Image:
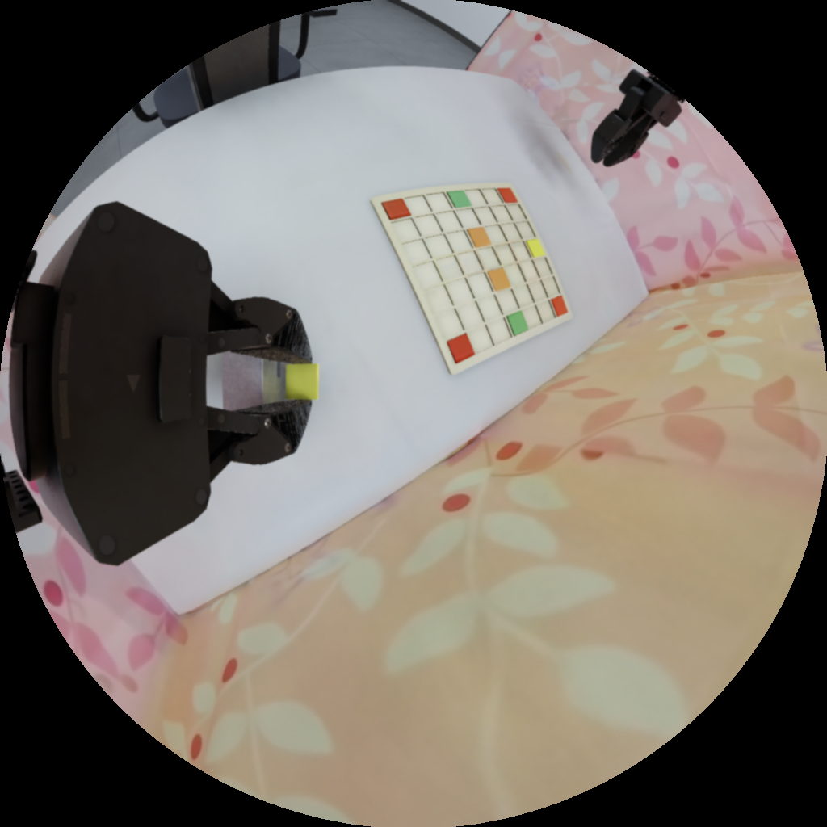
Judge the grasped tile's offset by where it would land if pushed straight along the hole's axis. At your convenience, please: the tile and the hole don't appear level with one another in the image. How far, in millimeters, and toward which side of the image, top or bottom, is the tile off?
Toward the bottom, 16.9 mm
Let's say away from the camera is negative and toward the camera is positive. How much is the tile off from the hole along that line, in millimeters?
-4.3 mm
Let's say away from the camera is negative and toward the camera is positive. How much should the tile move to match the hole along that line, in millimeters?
+4.3 mm
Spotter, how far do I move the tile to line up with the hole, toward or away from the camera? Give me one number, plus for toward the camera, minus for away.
+4.3 mm
